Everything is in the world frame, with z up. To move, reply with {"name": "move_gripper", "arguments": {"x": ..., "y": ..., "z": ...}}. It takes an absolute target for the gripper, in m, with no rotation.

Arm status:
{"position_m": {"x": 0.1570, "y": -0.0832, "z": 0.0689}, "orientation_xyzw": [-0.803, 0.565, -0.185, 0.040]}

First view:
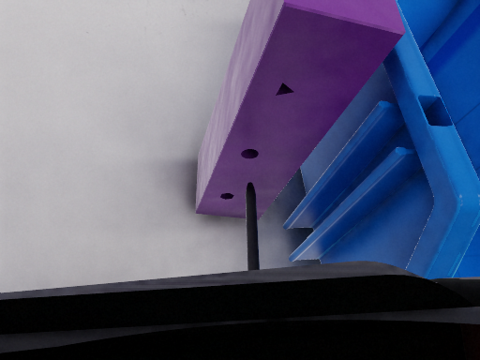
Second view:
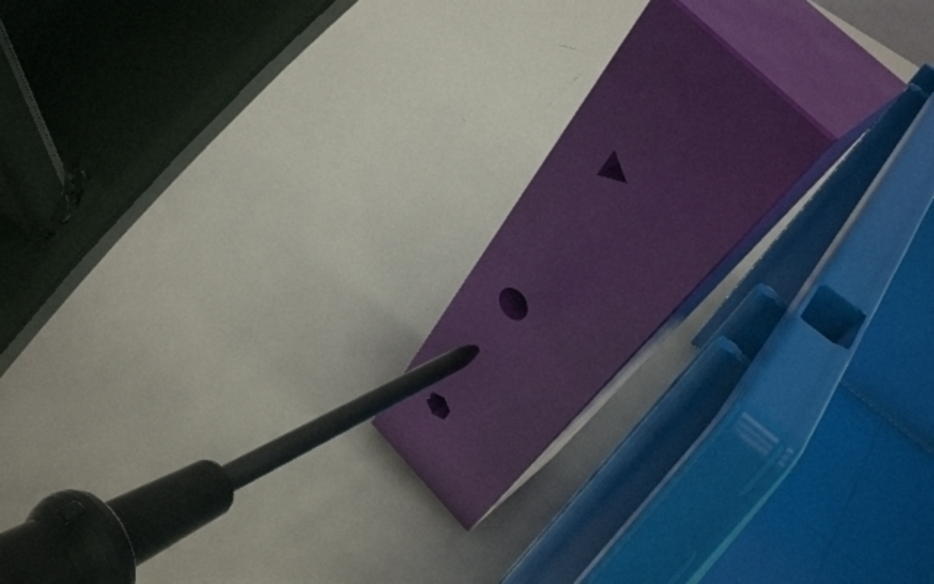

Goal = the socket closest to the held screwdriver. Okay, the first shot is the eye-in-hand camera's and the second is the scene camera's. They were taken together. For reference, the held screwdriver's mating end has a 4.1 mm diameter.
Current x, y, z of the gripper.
{"x": 0.1570, "y": -0.0832, "z": 0.0689}

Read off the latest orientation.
[-0.803, 0.565, -0.185, 0.040]
